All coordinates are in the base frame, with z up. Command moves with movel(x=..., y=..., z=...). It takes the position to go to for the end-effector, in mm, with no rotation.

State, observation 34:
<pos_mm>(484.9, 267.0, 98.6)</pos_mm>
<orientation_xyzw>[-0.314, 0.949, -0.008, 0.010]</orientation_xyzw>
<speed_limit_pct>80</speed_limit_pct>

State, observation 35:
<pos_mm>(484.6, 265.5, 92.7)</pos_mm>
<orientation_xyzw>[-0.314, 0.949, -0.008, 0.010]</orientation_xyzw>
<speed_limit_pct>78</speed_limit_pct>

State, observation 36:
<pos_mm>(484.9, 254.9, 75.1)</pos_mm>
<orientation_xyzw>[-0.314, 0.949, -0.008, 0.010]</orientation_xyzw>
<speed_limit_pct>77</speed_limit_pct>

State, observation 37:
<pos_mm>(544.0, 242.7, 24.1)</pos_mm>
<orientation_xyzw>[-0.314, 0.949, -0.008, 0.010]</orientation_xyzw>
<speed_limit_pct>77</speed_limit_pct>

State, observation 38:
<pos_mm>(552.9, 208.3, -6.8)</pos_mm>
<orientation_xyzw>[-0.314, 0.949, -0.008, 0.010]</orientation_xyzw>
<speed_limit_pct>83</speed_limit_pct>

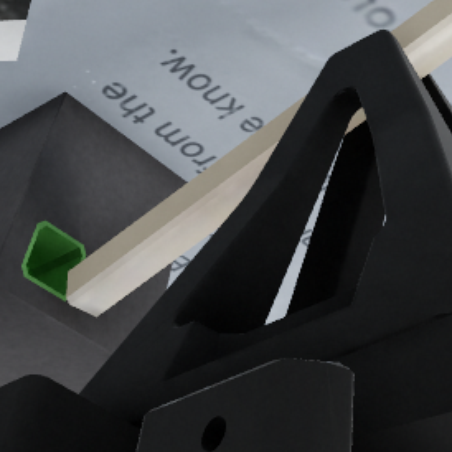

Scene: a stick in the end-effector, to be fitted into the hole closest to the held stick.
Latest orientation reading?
[-0.314, 0.949, -0.008, 0.010]
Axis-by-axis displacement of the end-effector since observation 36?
(68.0, -46.6, -81.9)
